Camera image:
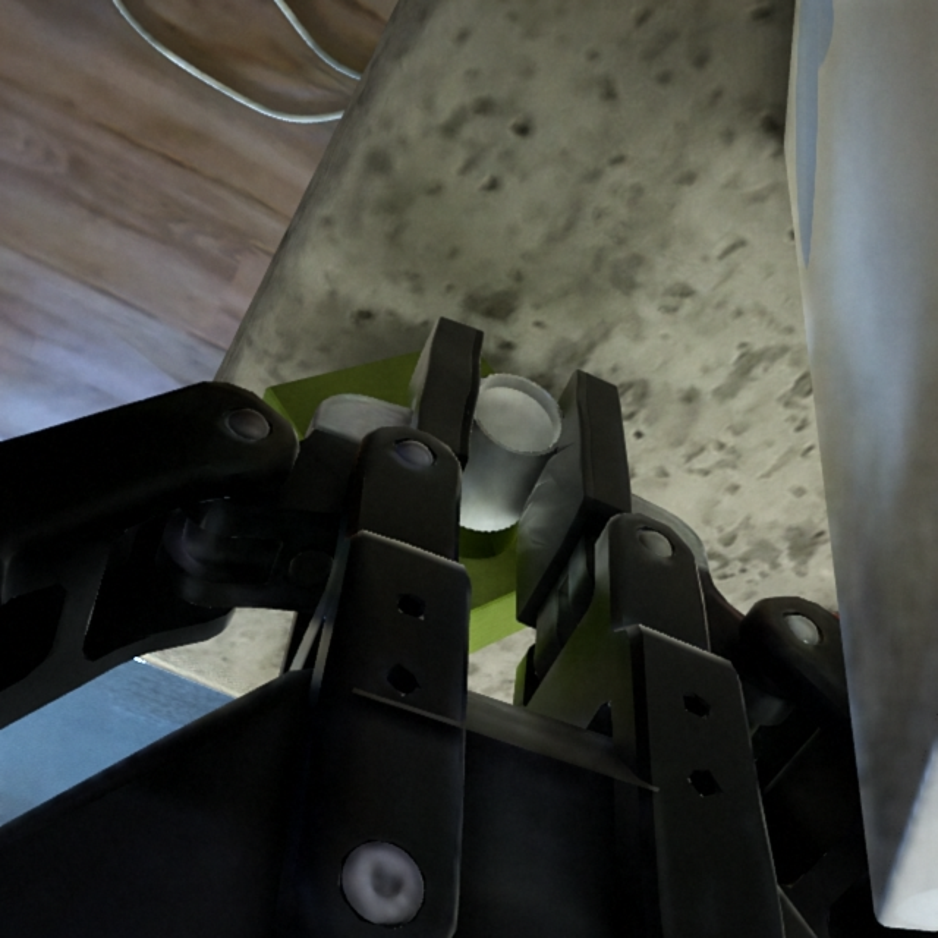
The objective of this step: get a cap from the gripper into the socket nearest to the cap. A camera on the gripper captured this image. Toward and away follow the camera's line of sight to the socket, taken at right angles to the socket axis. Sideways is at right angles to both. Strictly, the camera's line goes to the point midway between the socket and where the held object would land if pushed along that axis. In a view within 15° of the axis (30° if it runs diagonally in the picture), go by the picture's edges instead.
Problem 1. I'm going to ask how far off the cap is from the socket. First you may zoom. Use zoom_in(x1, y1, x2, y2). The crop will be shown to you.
zoom_in(270, 350, 550, 630)
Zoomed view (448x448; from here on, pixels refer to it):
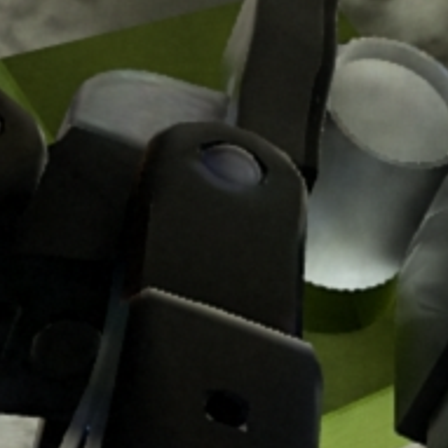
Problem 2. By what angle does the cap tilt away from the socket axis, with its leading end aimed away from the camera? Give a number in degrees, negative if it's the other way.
3.8
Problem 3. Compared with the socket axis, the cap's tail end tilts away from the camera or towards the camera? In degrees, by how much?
3.8 degrees towards
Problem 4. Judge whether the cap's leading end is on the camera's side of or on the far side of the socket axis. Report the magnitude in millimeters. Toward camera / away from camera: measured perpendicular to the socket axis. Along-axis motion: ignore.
2.6 mm to the camera's side
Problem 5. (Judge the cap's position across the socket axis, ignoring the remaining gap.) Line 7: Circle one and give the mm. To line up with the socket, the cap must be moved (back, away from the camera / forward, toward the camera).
Back, away from the camera, 2.6 mm
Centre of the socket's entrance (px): (306, 252)
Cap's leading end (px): (325, 213)
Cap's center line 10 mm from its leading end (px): (363, 153)
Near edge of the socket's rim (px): (268, 319)
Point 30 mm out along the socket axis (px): (421, 52)
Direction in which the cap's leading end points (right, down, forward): [-0.34, 0.56, 0.75]
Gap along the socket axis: 8.9 mm
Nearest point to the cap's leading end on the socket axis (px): (337, 198)
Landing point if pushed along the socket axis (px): (294, 267)
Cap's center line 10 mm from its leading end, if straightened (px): (363, 147)
